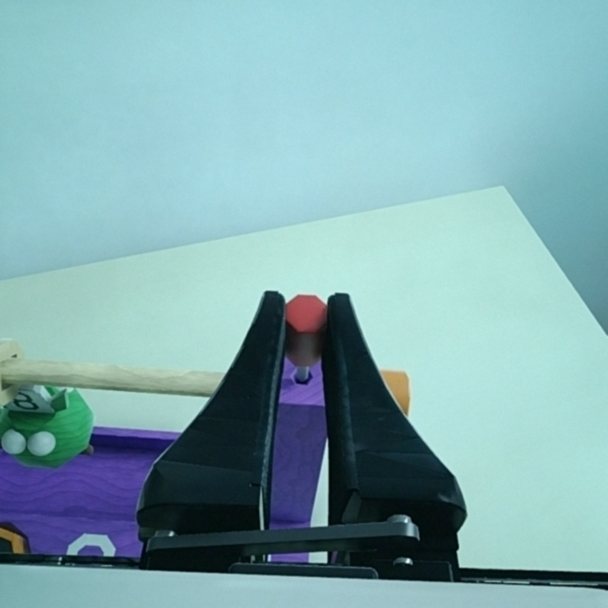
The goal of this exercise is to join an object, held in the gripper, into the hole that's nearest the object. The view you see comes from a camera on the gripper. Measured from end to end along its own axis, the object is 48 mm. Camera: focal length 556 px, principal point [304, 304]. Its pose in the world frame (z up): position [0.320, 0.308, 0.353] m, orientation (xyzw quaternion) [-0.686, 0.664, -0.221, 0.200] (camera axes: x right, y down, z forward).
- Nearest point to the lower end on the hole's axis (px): [301, 374]
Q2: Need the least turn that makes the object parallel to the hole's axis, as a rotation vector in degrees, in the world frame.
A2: [0, 4, 0]
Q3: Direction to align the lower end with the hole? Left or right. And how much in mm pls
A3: 0 mm
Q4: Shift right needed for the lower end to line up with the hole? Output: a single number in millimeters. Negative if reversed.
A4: 0
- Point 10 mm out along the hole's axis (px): [302, 363]
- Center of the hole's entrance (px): [301, 376]
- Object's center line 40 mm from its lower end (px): [305, 325]
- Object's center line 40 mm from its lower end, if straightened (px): [306, 317]
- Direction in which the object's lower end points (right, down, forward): [-0.03, 0.51, 0.86]
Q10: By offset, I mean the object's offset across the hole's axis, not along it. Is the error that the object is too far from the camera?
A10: No
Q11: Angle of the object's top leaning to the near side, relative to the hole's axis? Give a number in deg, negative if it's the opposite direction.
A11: 4.0
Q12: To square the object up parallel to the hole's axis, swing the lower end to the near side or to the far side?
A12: Near side
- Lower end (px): [302, 378]
